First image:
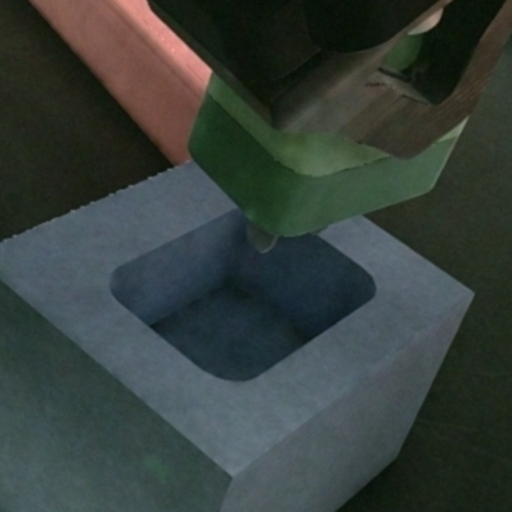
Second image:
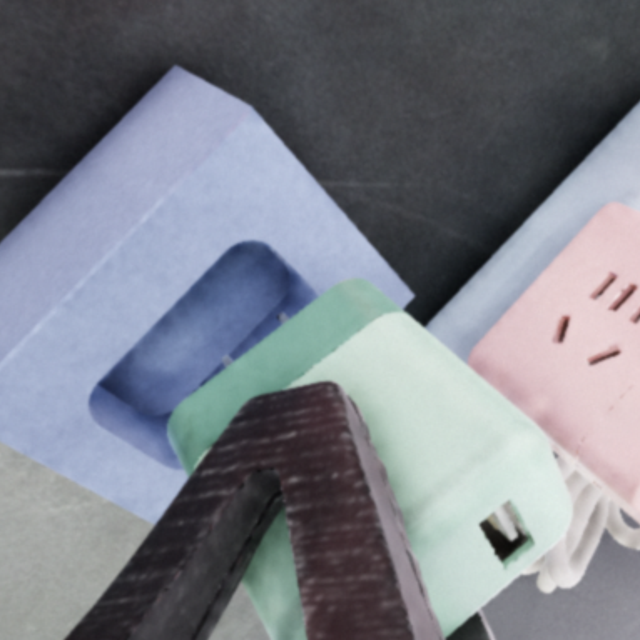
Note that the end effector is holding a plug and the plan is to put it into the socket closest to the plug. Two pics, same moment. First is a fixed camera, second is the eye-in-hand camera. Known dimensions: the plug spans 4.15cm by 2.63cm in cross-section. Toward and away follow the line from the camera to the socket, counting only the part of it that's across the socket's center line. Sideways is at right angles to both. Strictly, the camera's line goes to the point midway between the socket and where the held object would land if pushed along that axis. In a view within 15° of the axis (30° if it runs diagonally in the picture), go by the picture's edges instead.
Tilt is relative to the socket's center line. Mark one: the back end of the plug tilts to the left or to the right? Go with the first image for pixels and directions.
right
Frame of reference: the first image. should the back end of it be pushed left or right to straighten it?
left
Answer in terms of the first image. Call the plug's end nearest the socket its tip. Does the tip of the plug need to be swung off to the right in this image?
Yes.
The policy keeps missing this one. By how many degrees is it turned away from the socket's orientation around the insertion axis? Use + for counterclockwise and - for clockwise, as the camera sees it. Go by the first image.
-10°
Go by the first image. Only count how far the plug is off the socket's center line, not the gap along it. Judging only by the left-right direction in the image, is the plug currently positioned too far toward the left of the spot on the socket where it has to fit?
No
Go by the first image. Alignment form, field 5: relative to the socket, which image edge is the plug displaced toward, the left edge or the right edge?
Right edge
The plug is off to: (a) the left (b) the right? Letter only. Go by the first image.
b
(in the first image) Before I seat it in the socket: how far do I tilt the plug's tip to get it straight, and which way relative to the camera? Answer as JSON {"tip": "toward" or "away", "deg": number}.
{"tip": "toward", "deg": 3}
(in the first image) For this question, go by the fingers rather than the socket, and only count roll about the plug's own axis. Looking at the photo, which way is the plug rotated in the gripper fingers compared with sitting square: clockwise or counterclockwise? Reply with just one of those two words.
clockwise
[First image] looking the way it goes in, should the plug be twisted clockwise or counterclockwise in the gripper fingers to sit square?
counterclockwise
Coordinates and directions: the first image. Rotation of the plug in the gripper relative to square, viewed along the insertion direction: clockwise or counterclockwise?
Clockwise
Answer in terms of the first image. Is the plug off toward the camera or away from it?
away
